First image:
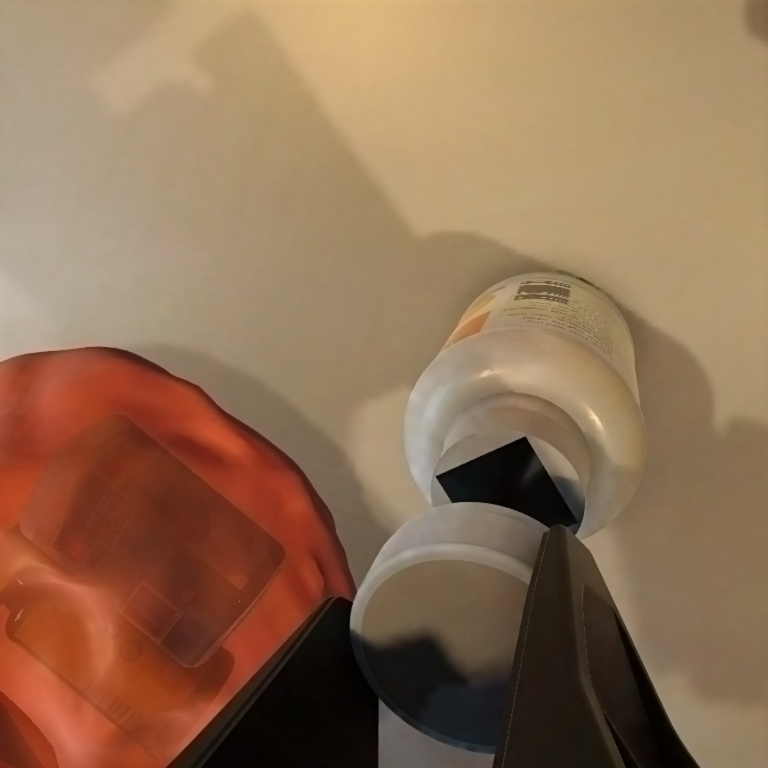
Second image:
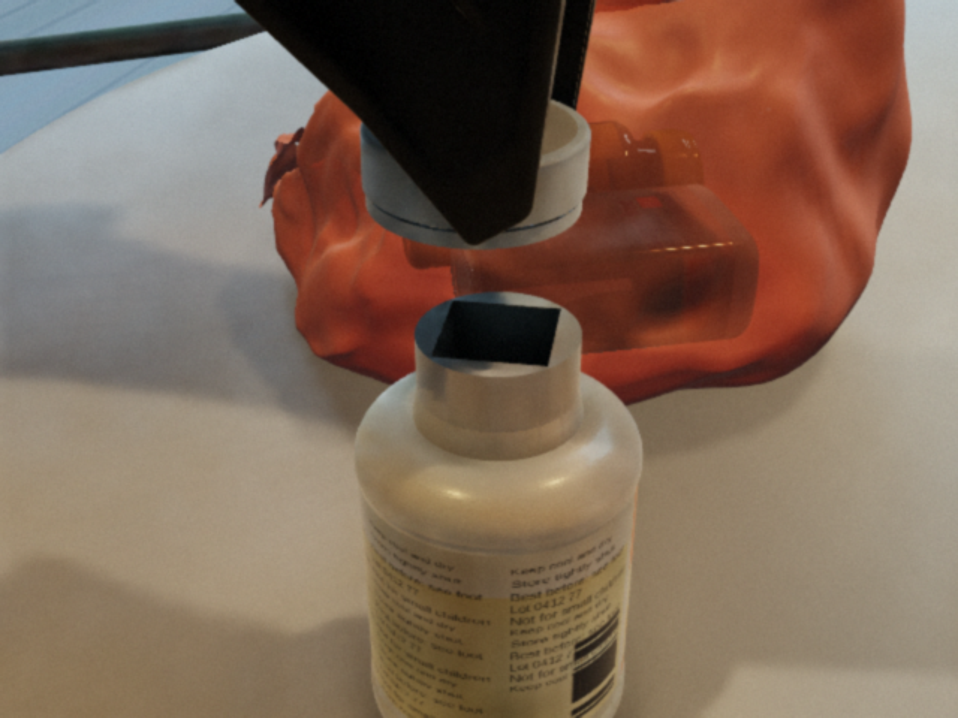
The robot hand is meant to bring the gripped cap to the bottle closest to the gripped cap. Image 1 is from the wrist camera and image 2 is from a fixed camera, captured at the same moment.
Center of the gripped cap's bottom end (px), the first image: [483, 599]
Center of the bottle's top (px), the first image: [505, 499]
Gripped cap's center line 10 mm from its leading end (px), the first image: [472, 637]
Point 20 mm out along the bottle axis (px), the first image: [490, 556]
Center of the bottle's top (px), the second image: [498, 331]
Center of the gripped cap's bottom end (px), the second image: [474, 201]
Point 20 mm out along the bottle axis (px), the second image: [498, 233]
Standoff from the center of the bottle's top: 24.1 mm
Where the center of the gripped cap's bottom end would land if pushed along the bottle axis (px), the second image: [475, 319]
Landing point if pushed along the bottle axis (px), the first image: [501, 525]
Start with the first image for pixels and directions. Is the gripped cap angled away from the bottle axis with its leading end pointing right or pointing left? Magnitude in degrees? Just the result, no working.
1° right
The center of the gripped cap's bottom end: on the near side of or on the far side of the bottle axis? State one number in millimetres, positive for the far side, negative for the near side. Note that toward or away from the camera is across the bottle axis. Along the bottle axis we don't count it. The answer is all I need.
6.2
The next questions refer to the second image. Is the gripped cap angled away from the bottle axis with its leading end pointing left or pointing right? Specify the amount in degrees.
2° left
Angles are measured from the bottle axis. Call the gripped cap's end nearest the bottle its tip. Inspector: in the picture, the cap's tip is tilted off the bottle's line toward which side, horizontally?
Left
